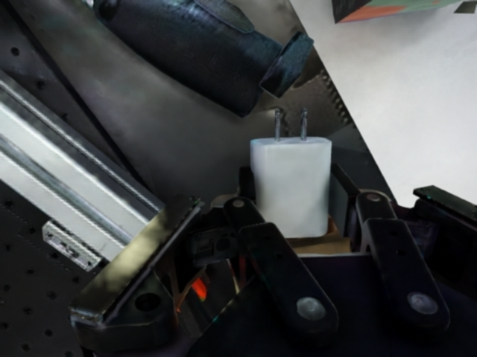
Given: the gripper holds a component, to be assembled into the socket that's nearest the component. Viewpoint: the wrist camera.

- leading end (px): (288, 229)
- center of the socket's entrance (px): (300, 228)
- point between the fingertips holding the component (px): (286, 179)
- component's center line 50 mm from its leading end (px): (289, 135)
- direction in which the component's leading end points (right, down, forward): [0.03, 0.97, 0.26]
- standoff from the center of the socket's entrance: 4.7 mm
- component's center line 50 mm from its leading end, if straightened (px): (276, 136)
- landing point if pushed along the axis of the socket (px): (289, 236)

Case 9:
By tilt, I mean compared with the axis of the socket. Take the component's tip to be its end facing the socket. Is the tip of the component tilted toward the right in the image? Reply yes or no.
no

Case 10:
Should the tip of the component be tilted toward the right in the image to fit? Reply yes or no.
yes

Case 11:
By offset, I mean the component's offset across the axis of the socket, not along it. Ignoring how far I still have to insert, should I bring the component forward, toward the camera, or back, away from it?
I should bring it back.

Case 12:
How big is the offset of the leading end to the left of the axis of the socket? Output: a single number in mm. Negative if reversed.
+6.1
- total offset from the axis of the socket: 11.6 mm
